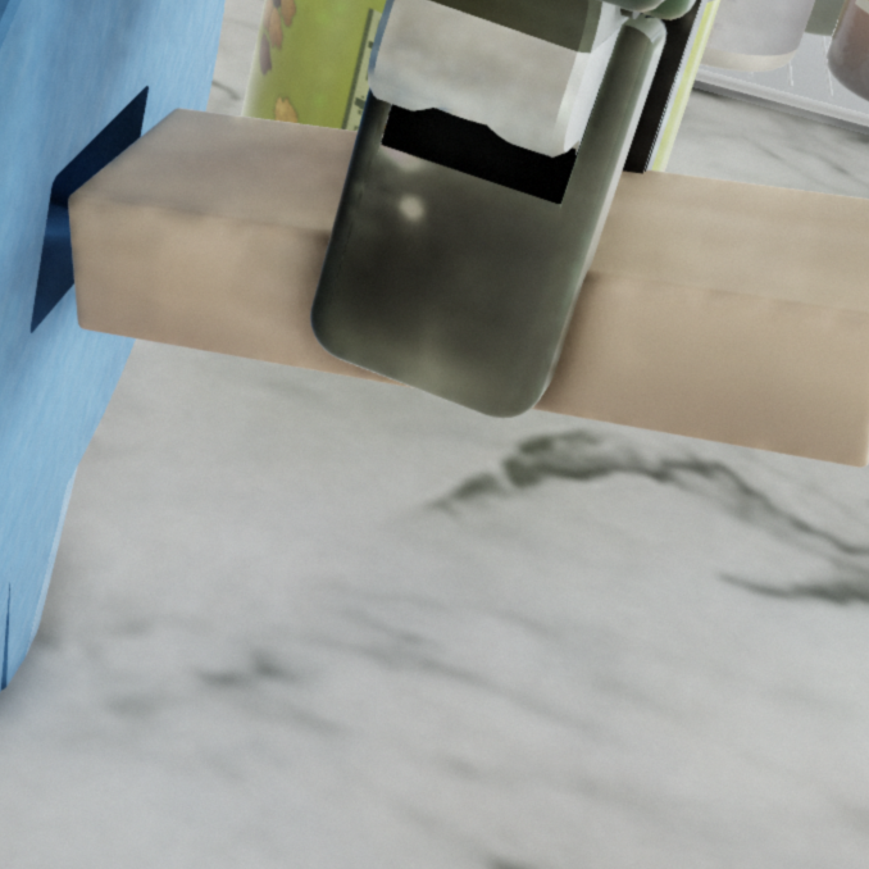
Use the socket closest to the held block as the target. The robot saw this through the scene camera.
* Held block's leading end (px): (126, 213)
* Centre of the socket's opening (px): (92, 203)
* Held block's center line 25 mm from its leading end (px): (356, 248)
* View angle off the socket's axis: 75.2°
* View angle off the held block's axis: 64.9°
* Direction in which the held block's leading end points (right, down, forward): [-0.94, -0.14, 0.31]
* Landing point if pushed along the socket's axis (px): (92, 202)

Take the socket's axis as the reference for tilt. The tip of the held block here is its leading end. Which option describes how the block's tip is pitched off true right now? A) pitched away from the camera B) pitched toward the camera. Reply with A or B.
A

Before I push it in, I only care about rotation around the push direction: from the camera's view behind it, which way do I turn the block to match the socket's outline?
Clockwise

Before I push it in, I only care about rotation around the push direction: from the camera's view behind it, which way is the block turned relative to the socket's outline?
Counterclockwise

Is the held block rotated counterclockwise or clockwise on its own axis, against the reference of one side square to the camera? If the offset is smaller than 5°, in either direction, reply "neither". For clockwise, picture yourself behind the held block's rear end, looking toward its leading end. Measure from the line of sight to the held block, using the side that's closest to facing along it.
Counterclockwise

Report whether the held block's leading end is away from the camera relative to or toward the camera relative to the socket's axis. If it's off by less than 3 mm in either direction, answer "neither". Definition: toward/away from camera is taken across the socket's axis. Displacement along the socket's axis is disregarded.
neither

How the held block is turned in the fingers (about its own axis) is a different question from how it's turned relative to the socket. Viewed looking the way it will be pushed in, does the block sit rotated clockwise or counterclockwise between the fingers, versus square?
counterclockwise

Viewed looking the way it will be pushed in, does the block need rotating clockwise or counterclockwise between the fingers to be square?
clockwise
